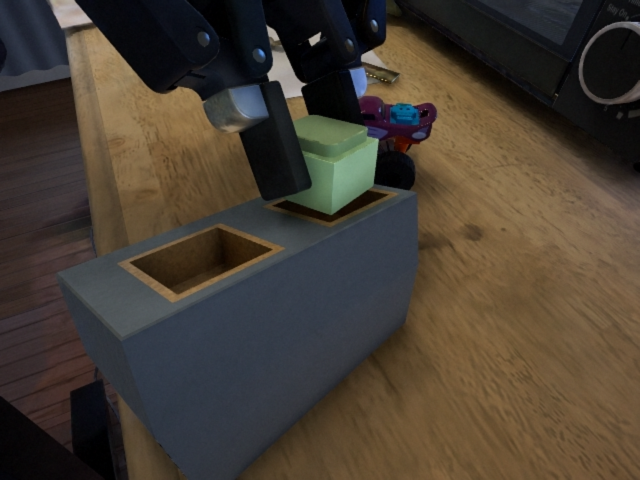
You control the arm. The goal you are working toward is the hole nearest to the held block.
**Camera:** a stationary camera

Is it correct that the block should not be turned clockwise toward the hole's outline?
No
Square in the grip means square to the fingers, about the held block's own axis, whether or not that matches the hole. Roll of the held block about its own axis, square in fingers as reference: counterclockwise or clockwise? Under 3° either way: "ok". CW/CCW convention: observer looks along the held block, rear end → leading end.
counterclockwise
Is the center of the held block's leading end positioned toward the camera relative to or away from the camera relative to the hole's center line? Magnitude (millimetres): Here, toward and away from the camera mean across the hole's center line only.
2.6 mm away
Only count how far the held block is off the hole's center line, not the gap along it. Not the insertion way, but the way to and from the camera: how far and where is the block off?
2.6 mm too far from the camera
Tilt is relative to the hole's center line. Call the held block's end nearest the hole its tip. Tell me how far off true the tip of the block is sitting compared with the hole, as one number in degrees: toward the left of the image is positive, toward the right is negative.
8°
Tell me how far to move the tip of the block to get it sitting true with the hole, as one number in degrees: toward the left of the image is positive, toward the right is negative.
-8°
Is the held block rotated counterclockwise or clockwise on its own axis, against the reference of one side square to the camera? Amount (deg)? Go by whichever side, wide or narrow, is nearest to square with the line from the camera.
32° clockwise
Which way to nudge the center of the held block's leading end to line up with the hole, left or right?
right
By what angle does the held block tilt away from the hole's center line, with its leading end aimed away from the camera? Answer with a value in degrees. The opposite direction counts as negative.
7
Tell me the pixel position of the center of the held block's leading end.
[318, 188]
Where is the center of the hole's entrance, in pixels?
[330, 200]
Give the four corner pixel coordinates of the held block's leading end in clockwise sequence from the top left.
[260, 191], [308, 166], [373, 186], [331, 215]
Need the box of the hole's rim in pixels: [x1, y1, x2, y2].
[271, 182, 389, 222]
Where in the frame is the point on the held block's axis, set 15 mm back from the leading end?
[320, 151]
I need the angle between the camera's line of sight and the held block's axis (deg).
65
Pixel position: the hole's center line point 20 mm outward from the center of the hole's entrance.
[324, 148]
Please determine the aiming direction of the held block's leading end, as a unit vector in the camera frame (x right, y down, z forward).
[-0.05, 0.86, 0.52]
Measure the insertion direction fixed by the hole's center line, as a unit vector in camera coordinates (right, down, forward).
[0.11, 0.91, 0.41]
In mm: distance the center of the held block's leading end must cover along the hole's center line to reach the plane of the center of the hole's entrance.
4.3 mm
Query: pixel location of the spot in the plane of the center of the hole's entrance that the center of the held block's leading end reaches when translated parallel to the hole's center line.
[319, 199]
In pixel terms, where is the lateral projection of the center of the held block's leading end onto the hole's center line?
[329, 189]
